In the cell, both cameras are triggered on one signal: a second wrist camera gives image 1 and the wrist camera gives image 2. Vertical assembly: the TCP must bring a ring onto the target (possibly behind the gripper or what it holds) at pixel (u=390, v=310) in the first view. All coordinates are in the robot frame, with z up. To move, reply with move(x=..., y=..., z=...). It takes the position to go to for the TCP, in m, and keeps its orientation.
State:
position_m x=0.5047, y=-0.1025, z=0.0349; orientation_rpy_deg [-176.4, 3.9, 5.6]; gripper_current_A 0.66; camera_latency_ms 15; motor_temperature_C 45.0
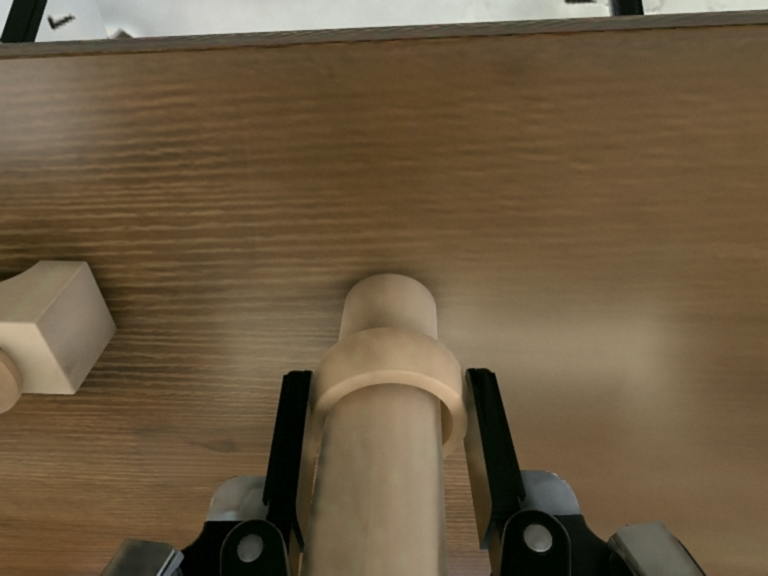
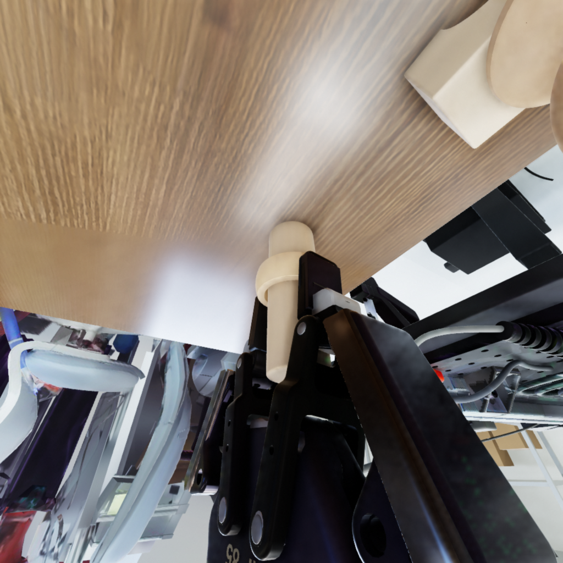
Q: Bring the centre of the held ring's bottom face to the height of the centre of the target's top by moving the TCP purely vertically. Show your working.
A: Now at x=0.5047, y=-0.1025, z=0.0349
Move by x=0.0000, y=0.0000, z=-0.0295
x: 0.5047 + 0.0000 = 0.5047
y: -0.1025 + 0.0000 = -0.1025
z: 0.0349 - 0.0295 = 0.0054
=> move(x=0.5047, y=-0.1025, z=0.0054)
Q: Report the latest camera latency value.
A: 15 ms
